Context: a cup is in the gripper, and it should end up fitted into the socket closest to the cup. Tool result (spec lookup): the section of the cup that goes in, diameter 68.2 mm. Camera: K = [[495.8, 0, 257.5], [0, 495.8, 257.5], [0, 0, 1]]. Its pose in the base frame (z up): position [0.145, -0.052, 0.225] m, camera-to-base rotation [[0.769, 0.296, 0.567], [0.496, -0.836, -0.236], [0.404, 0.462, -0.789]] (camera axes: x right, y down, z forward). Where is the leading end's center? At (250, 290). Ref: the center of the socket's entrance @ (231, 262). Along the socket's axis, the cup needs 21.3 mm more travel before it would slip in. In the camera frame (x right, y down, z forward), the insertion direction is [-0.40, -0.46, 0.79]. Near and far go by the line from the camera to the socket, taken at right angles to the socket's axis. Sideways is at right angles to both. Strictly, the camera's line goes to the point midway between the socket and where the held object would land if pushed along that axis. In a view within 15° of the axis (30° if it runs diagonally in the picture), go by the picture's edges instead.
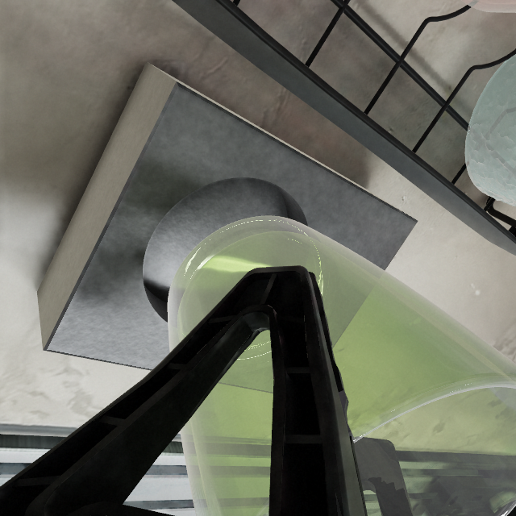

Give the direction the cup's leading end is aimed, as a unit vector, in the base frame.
[0.01, 0.06, -1.00]
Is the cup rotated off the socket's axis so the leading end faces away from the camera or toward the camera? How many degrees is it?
Toward, 1°
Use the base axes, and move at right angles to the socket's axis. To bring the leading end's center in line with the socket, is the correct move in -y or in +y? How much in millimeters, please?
+y, 0.4 mm
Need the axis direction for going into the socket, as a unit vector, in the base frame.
[0.00, 0.00, -1.00]
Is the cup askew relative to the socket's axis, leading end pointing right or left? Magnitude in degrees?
Right, 3°
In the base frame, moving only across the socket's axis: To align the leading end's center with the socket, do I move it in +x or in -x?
+x
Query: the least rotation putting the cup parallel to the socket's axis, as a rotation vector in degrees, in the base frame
[-3, 1, 0]
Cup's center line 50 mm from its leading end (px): (314, 389)
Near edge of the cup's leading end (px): (207, 233)
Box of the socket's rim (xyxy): [143, 178, 309, 335]
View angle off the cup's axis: 41°
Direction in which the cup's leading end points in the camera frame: [-0.37, -0.50, 0.78]
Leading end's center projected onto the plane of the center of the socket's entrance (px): (229, 262)
